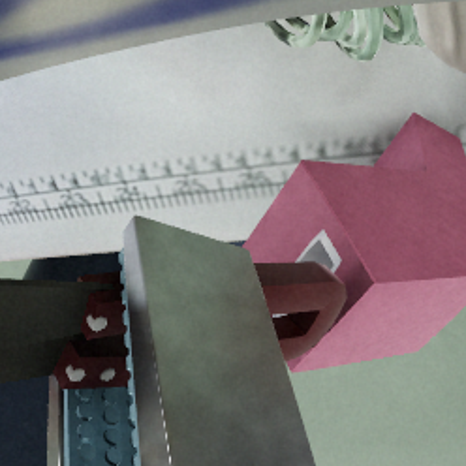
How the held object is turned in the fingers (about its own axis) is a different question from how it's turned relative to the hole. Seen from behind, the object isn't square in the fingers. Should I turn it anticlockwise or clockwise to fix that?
clockwise
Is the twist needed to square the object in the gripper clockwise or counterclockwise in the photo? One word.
clockwise
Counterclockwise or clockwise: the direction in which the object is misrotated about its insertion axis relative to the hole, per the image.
counterclockwise
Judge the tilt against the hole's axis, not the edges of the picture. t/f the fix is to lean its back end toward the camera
false
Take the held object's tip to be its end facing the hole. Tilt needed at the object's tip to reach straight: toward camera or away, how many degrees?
Toward, 8°
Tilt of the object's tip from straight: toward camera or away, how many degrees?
Away, 8°
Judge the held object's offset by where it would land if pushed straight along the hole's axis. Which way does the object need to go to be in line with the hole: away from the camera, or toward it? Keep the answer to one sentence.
It needs to go away from the camera.
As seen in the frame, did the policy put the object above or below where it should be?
Below
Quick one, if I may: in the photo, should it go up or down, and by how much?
Up, 7.1 mm
